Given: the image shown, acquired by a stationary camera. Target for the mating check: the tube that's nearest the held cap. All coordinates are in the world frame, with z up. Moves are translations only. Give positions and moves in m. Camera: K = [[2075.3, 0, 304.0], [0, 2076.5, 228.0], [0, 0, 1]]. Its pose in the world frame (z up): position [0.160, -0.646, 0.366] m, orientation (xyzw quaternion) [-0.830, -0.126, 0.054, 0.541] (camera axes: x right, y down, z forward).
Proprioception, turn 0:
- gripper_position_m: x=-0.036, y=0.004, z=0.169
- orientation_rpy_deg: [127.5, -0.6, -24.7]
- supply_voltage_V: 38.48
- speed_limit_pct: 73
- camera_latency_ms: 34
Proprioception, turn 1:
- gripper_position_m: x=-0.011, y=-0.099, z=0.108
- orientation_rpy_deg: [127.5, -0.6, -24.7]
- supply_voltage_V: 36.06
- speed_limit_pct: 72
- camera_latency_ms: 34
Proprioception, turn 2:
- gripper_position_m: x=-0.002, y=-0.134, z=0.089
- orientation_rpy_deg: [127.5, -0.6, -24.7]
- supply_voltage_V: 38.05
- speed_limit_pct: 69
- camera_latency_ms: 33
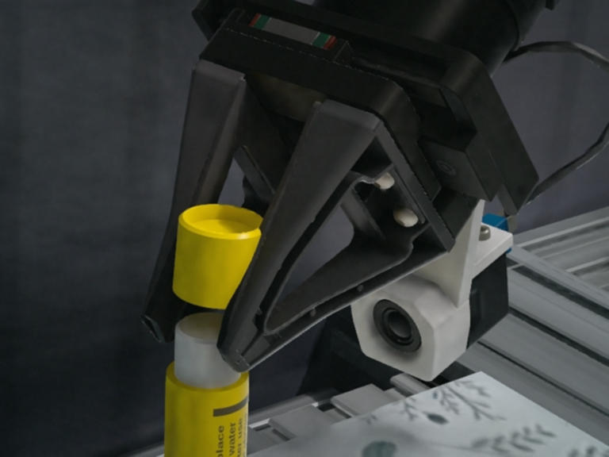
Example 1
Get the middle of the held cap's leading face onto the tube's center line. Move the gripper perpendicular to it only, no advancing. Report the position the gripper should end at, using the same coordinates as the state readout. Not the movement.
x=-0.003, y=-0.137, z=0.089
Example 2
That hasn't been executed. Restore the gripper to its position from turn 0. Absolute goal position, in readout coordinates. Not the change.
x=-0.036, y=0.004, z=0.169
